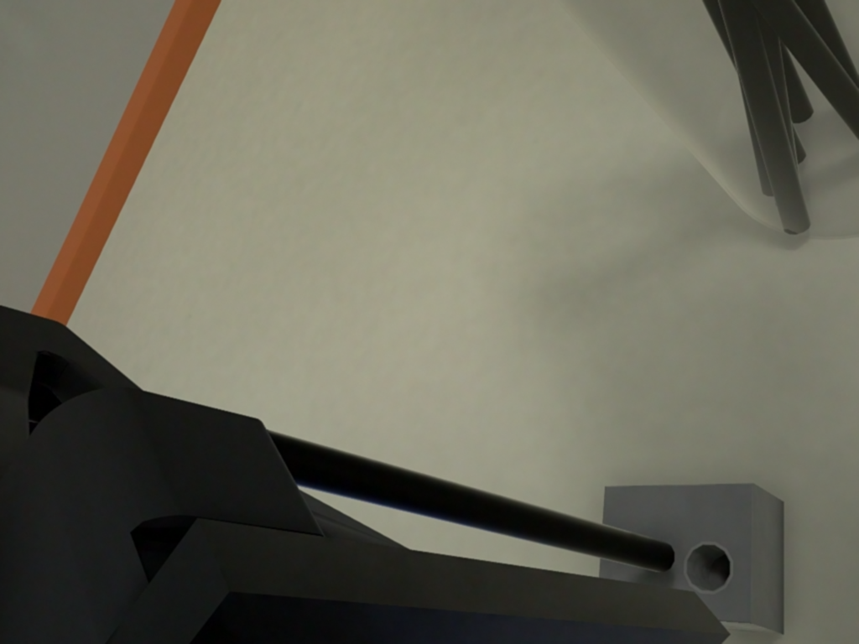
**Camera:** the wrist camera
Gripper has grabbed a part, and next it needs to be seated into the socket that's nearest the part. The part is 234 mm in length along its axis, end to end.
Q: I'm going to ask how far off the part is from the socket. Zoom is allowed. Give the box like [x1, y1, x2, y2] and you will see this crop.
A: [570, 474, 740, 644]
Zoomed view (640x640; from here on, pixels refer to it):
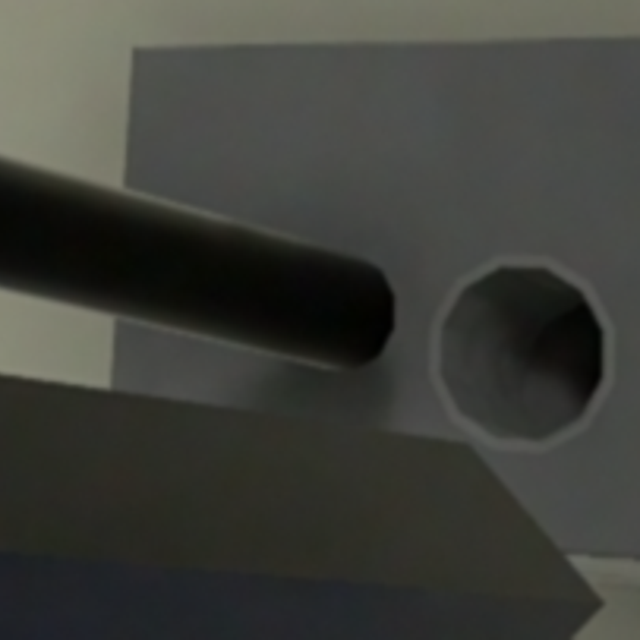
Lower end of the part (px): [344, 311]

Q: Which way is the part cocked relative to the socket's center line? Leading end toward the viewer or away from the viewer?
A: Toward

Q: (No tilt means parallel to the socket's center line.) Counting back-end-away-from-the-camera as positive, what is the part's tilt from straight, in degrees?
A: 4 degrees

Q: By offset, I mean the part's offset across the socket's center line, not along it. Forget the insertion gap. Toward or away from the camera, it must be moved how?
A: Toward the camera

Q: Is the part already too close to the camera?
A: No
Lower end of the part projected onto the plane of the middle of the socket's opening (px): [406, 336]
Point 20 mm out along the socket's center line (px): [406, 305]
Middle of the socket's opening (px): [520, 352]

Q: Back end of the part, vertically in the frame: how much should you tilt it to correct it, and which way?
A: 4°, up
